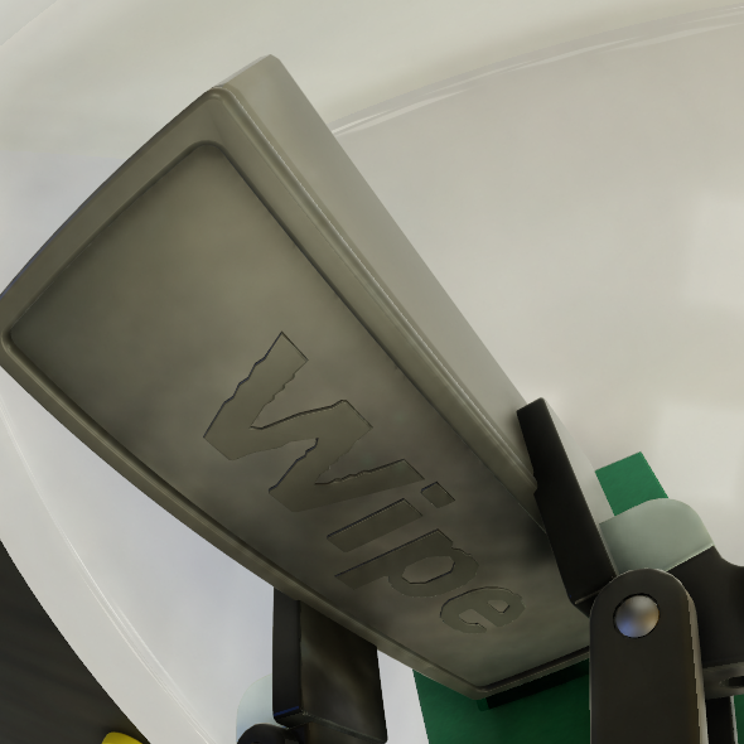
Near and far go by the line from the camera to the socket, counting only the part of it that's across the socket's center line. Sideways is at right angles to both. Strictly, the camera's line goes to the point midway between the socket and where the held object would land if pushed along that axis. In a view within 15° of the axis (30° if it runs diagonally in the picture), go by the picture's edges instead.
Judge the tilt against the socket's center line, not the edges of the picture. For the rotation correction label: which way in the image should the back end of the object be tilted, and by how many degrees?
Right, 13°

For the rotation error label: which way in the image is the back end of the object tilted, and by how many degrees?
Left, 13°

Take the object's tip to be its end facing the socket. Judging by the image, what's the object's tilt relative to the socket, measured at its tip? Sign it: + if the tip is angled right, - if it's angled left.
13°

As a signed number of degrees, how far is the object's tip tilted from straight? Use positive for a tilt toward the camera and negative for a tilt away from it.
+5°

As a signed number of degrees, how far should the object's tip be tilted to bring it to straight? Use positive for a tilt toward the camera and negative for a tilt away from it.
-5°

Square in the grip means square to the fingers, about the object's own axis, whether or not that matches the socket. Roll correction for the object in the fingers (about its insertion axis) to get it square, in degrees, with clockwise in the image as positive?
-2°

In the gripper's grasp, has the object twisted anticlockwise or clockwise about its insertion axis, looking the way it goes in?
Clockwise

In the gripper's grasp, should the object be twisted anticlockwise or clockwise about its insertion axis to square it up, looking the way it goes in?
Anticlockwise

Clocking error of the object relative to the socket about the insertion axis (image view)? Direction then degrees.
CW 4 deg
